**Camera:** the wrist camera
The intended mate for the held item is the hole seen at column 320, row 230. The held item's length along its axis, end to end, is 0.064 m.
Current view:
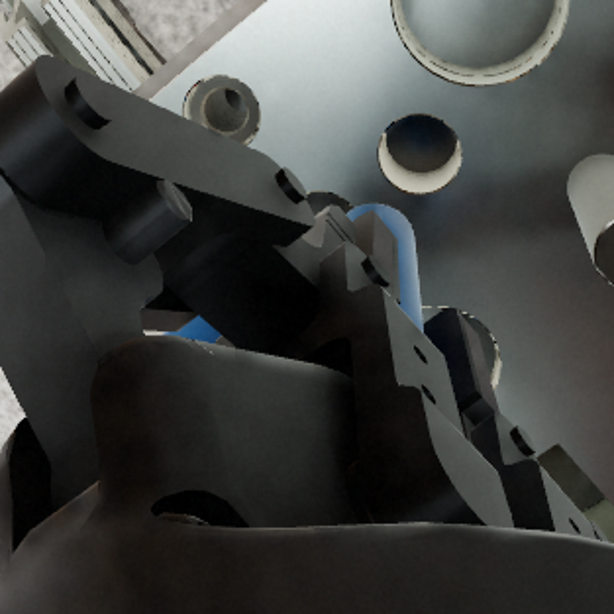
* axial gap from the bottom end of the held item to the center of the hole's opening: 10.2 mm
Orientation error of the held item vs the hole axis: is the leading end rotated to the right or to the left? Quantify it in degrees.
left, 3°
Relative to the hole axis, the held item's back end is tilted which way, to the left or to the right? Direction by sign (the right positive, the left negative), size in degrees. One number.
3
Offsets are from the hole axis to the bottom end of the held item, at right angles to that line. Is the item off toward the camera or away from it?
toward
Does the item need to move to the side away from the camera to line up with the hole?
Yes
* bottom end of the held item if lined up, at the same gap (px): [314, 244]
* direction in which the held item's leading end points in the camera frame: [-0.06, -0.22, 0.97]
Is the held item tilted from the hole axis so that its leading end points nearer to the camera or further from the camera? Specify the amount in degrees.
further, 2°
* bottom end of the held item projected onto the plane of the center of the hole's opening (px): [377, 226]
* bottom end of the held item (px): [374, 240]
